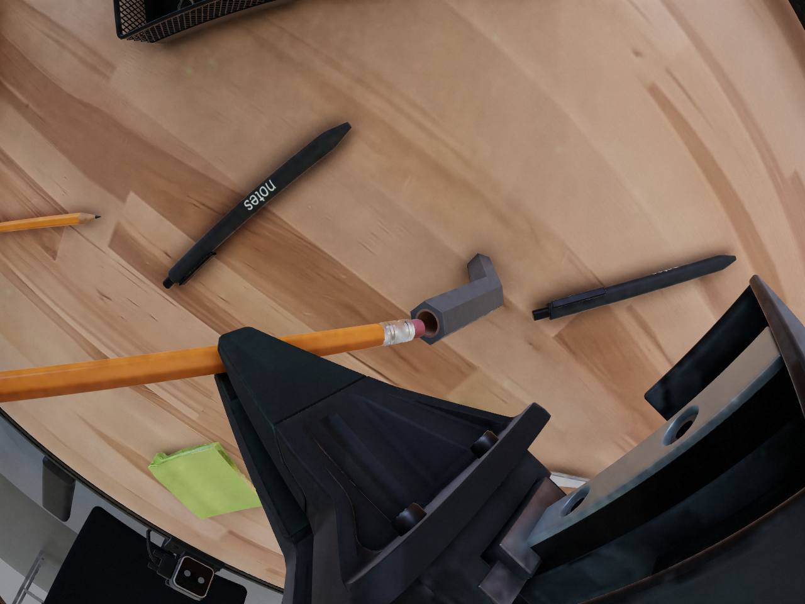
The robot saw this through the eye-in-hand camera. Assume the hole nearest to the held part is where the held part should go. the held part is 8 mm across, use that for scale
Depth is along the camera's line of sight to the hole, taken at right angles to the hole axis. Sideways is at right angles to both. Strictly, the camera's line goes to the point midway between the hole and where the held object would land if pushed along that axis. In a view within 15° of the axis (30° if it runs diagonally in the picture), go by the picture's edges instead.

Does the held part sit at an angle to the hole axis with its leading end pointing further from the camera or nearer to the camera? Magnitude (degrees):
Nearer, 8°
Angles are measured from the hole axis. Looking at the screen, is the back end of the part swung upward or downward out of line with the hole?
upward
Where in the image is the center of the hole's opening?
(427, 323)
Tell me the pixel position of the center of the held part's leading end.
(420, 327)
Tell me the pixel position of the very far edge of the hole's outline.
(418, 327)
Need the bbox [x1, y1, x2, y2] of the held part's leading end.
[414, 318, 426, 337]
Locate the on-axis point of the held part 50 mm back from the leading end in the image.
(289, 348)
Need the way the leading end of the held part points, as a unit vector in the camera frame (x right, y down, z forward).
[0.78, -0.09, 0.62]
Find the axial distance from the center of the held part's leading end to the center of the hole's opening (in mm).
5 mm
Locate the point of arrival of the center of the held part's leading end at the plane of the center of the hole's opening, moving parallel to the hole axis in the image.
(427, 324)
